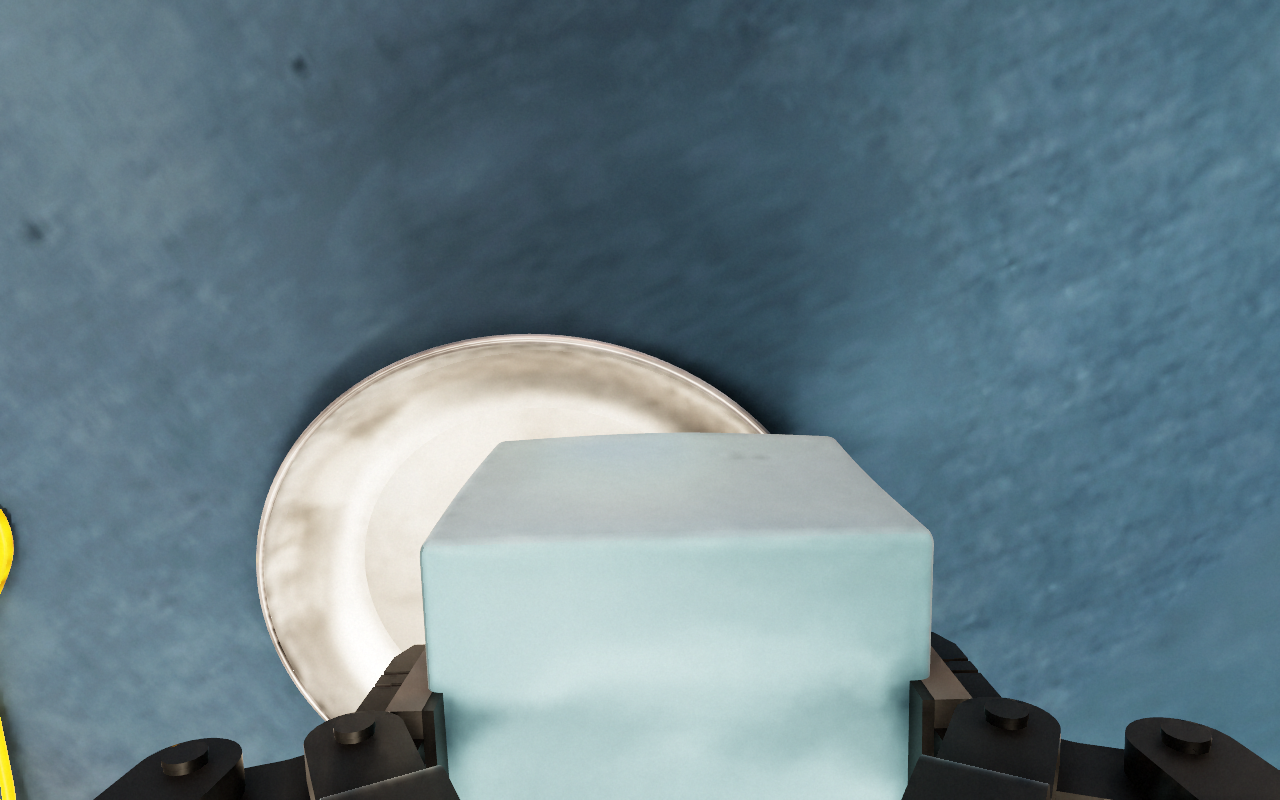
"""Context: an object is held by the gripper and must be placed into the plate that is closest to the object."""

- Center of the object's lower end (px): [672, 587]
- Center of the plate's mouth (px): [545, 609]
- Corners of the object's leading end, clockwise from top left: [497, 436], [840, 427], [837, 732], [513, 739]
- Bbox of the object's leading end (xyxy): [497, 427, 840, 739]
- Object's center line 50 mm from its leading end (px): [683, 703]
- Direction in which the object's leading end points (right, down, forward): [0.00, -0.15, 0.99]
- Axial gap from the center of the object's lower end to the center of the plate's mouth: 11.7 mm
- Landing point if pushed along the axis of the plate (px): [671, 557]
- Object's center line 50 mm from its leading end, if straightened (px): [675, 770]
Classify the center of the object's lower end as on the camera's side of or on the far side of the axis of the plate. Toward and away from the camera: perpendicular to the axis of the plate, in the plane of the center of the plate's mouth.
Camera's side
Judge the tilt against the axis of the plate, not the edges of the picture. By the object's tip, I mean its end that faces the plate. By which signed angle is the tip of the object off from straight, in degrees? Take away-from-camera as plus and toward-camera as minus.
+15°
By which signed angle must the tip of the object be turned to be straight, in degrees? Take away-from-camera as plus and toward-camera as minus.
-15°
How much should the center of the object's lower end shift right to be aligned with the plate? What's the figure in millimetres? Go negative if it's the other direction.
-28.2
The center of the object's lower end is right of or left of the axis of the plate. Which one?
Right
